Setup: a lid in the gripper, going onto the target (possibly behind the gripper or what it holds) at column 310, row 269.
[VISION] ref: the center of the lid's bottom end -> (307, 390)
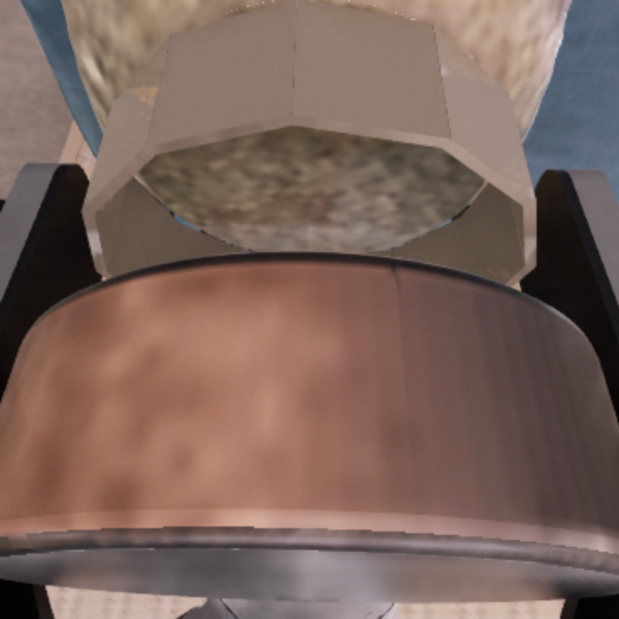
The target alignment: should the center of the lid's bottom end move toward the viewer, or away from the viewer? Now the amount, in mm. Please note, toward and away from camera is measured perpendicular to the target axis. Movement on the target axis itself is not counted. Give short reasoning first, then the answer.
Leading end at (307, 390), target at (310, 269)
Gap along the axis ≈ 15.2 mm
Pushed straight on, it lands at (309, 279)
Its miss has a component of 10.0 px away from the viewer
Scale that way ≈ 3.4 px/mm
Offset = 10.0 / 3.4 = 2.9 mm
Answer: Toward, 2.9 mm

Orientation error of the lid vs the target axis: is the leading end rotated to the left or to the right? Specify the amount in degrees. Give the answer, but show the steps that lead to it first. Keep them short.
Leading end at (307, 390)
20 mm back along its center line: (303, 582)
If it were straight, that would be at (302, 583)
The difference has a component of 0.5 px to the right
At about 9.69 px/mm, that's 0.5 / 9.69 = 0.1 mm
Its tail end leans asin(0.1 / 20) = 0° that way
Answer: 0°

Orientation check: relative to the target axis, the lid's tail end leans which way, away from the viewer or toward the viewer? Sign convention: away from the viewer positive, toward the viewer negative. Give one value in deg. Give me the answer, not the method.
-3

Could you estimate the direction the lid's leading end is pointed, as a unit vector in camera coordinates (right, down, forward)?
[0.02, -0.80, 0.60]
